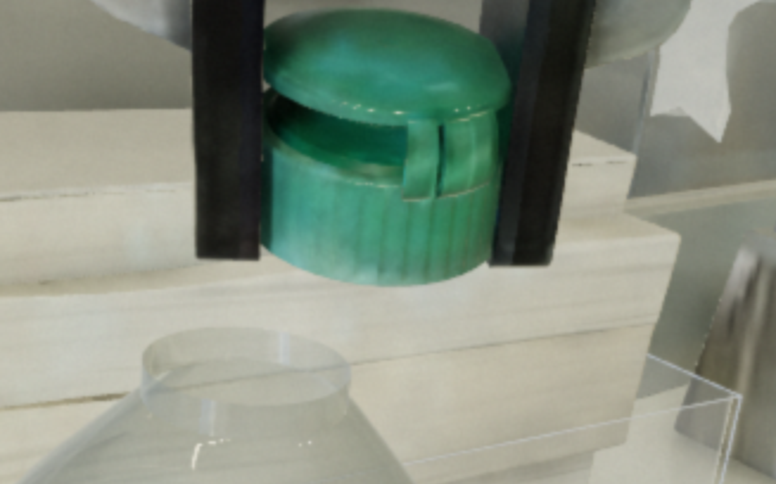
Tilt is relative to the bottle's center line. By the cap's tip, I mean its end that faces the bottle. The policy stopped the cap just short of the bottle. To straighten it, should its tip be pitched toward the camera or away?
Its tip should be pitched toward the camera.
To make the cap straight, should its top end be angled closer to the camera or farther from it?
It should be angled farther from the camera.
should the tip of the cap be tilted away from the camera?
no
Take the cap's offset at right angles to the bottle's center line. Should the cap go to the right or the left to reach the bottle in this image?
The left
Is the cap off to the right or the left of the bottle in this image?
The right
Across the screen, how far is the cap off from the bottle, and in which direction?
13 mm to the right
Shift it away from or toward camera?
Toward
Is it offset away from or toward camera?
Away
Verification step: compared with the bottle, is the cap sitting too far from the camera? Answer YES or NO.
YES
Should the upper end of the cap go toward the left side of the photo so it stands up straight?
No
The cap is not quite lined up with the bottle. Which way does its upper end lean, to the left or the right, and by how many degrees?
To the left, 2°
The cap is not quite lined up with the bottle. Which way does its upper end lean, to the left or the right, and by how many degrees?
To the left, 2°
